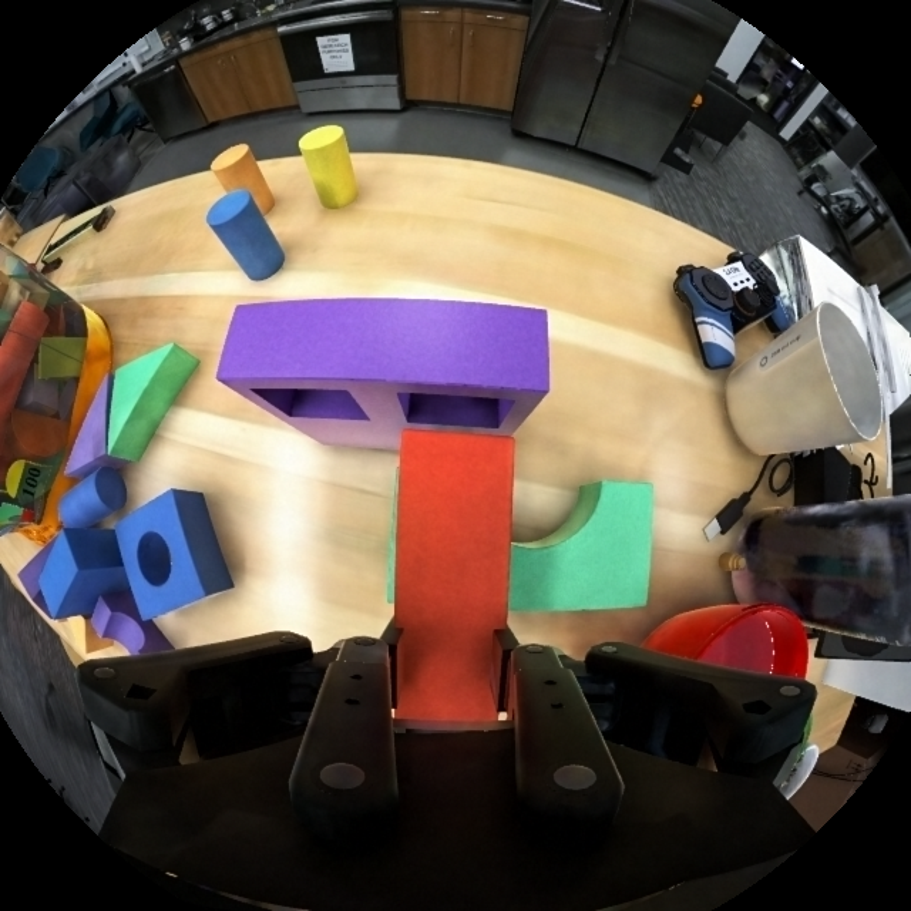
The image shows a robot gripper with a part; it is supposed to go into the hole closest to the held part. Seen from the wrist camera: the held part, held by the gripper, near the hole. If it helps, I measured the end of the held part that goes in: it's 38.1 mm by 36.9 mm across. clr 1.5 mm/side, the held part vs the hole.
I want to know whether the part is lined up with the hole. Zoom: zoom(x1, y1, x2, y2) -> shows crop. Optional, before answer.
zoom(200, 220, 670, 690)
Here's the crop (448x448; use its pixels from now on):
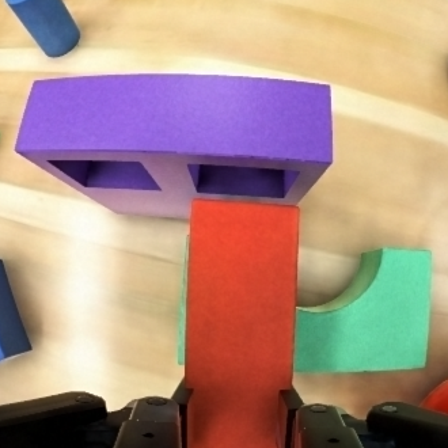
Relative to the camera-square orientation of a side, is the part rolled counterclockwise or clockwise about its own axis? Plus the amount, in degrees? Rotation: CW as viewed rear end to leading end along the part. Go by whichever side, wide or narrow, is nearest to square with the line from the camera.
7° clockwise
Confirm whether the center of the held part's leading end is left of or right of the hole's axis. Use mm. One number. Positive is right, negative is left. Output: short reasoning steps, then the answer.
Leading end at (239, 210), hole at (241, 183)
Gap along the axis ≈ 11.8 mm
Pushed straight in, it lands at (241, 181)
Its miss has a component of 0.2 px left
Scale that way ≈ 2.53 px/mm
Offset = 0.2 / 2.53 = 0.1 mm
So: -0.1
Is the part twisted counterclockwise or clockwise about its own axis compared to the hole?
clockwise
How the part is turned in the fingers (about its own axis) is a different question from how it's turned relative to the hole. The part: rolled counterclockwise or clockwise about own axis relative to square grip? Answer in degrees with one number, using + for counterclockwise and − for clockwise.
-6
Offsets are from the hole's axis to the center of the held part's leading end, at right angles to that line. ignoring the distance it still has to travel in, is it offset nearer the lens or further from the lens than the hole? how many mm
nearer the lens, 3.1 mm
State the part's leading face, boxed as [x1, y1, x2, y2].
[190, 196, 300, 220]
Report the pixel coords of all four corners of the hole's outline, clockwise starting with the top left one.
(185, 163), (301, 171), (283, 198), (197, 192)
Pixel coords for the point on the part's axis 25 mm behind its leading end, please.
(236, 276)
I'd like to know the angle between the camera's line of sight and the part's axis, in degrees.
80
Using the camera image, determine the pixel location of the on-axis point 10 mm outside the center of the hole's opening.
(240, 207)
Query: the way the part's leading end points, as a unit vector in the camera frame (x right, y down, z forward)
[0.05, -0.99, 0.14]
